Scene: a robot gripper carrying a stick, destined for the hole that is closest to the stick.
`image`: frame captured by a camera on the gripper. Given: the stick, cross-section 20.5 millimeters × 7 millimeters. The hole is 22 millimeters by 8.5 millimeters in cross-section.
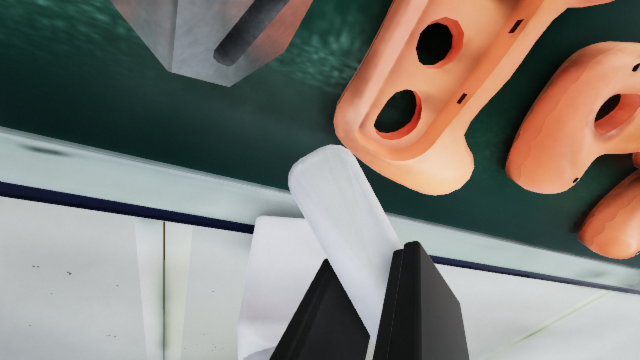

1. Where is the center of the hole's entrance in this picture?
[252, 24]
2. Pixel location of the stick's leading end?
[310, 153]
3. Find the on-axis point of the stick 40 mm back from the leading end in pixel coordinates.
[376, 275]
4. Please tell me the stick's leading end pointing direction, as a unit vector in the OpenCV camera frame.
[-0.48, -0.88, -0.06]
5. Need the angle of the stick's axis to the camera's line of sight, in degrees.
86°
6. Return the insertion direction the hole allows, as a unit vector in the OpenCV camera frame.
[-0.62, -0.78, -0.07]
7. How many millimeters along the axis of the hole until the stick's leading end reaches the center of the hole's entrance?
27.5 mm
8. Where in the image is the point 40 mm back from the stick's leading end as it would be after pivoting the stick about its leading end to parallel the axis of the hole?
[396, 261]
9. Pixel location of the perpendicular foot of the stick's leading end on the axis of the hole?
[334, 129]
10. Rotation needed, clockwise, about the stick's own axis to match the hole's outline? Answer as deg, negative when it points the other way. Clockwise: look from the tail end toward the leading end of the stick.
-2
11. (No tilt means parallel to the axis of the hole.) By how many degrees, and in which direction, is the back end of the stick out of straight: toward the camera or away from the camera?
2°, toward the camera
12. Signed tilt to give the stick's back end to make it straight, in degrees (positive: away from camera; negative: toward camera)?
+2°
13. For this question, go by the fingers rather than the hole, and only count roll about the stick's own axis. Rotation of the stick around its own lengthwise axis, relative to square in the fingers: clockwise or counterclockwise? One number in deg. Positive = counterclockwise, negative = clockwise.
-22
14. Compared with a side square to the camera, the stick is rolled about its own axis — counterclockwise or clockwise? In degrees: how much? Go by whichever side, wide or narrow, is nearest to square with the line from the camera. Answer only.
Counterclockwise, 14°
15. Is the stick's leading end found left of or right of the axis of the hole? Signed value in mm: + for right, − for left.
-8.2
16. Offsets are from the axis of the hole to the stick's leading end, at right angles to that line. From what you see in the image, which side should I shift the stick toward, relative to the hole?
The right
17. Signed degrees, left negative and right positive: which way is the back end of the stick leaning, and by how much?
-10°
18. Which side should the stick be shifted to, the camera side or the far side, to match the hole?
The camera side, 13.1 mm.
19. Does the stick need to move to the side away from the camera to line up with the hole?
No
